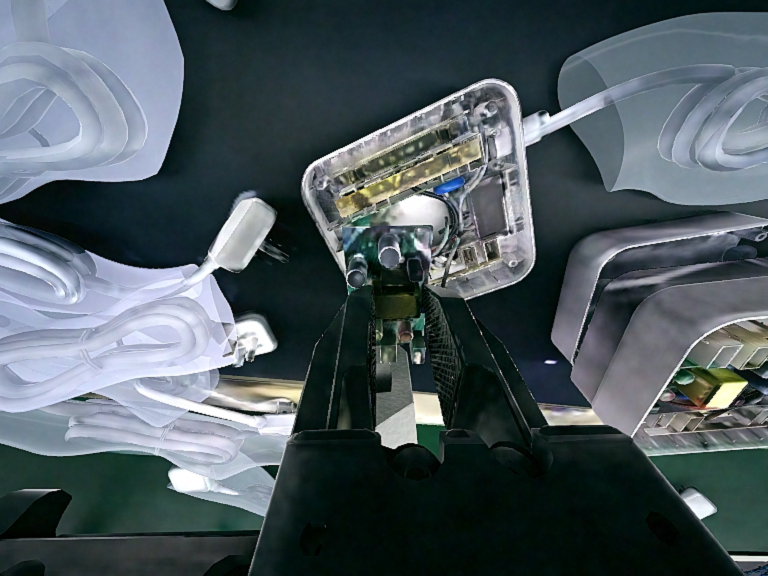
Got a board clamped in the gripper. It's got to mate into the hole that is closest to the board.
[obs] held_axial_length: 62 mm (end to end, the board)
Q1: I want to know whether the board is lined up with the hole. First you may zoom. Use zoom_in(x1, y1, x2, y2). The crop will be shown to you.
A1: zoom_in(260, 210, 530, 480)
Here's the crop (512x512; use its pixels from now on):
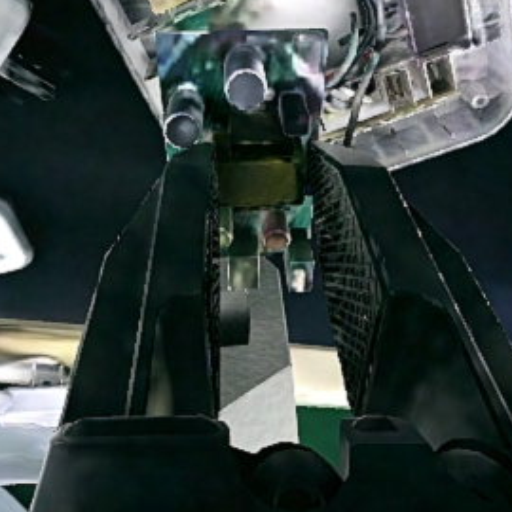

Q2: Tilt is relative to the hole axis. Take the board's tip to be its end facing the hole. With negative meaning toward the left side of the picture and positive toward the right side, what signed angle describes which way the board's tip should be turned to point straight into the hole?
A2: +6°

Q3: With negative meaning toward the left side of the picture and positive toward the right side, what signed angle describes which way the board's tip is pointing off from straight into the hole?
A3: -6°

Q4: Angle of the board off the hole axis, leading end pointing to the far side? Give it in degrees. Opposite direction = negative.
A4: 2

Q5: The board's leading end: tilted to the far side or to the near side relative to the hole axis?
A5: Far side

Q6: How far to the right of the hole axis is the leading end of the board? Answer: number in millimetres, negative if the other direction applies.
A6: 18
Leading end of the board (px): (243, 273)
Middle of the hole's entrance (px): (182, 321)
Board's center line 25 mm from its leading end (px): (243, 196)
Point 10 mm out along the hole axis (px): (175, 296)
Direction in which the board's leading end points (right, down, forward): [0.01, 0.85, 0.53]
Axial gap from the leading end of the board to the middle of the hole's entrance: 16 mm
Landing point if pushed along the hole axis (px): (249, 315)
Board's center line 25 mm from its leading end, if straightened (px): (232, 195)
